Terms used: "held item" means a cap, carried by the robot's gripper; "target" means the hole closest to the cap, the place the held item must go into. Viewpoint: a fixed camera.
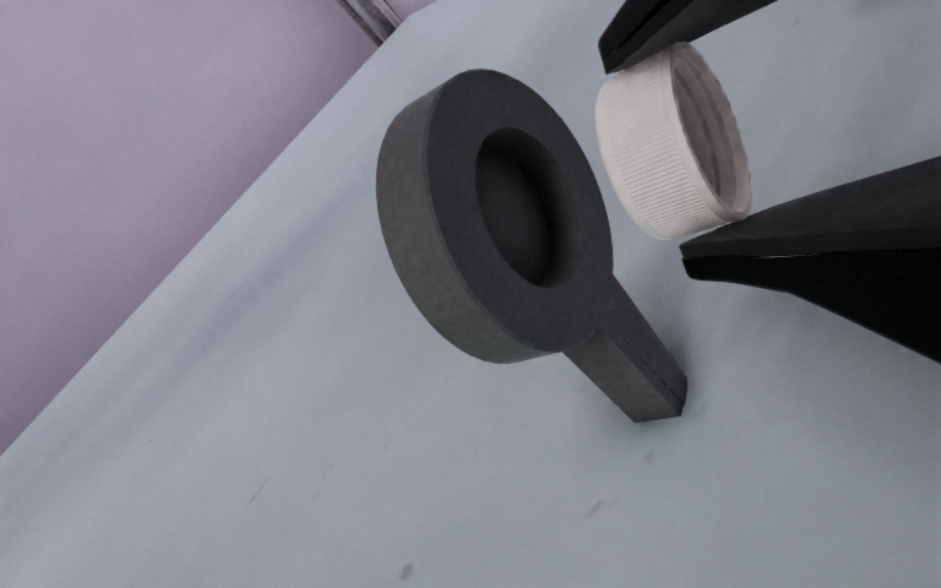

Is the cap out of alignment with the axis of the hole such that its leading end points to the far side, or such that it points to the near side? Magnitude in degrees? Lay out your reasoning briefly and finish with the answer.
If it were straight, the cap would be seen about 65° from end-on
It's seen about 69° from end-on
Its tail end leans 69 - 65 = 4° to the far side, so its leading end points to the near side
Answer: Near side, 4°
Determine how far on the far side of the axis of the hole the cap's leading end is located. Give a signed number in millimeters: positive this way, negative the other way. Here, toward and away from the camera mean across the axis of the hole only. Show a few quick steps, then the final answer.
Leading end at (636, 161), hole at (532, 206)
Gap along the axis ≈ 23.2 mm
Pushed straight in, it lands at (531, 205)
Its miss has a component of 0.4 px to the near side
Scale that way ≈ 2.87 px/mm
Offset = 0.4 / 2.87 = 0.1 mm
Answer: -0.1
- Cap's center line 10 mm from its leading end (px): (691, 139)
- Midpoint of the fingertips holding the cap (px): (711, 134)
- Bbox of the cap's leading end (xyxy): [590, 81, 675, 242]
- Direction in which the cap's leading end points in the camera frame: [-0.76, 0.25, 0.60]
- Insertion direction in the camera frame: [-0.72, 0.24, 0.65]
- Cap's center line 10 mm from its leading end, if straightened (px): (689, 139)
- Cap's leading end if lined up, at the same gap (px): (637, 163)
